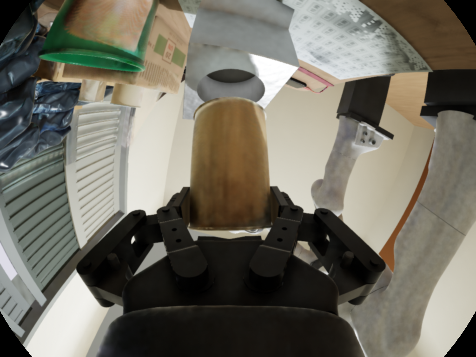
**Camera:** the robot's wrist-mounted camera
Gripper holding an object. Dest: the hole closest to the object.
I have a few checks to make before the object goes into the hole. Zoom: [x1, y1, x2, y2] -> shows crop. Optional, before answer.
[130, 0, 420, 290]
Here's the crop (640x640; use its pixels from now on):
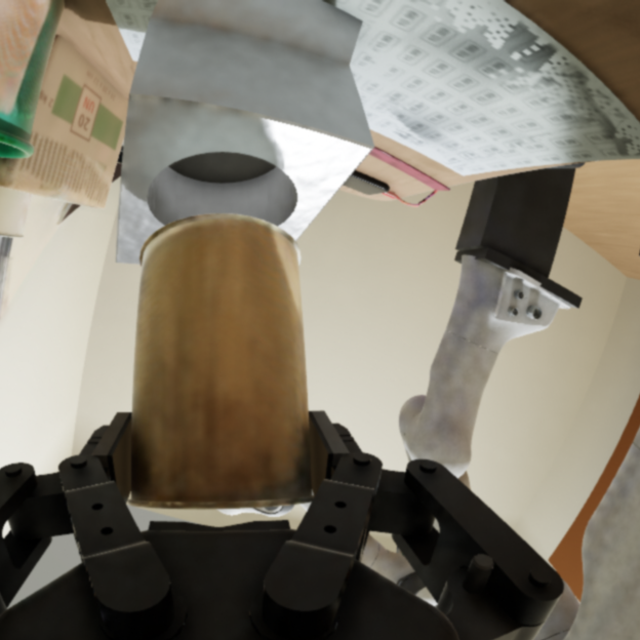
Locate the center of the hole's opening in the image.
[222, 202]
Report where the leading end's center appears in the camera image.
[220, 259]
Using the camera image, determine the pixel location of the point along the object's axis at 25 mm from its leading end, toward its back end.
[221, 313]
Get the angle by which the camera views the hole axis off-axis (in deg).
52
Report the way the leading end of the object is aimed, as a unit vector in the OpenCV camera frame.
[-0.03, -0.98, 0.21]
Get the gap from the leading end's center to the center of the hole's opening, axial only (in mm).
30.3
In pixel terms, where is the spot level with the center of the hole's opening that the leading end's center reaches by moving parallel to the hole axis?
[220, 202]
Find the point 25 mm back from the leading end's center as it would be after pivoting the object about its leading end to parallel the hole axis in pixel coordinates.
[220, 314]
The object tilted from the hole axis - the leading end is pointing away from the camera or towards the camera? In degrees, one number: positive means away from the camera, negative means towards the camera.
+1
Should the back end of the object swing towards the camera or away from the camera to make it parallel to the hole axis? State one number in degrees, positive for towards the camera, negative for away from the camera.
-1
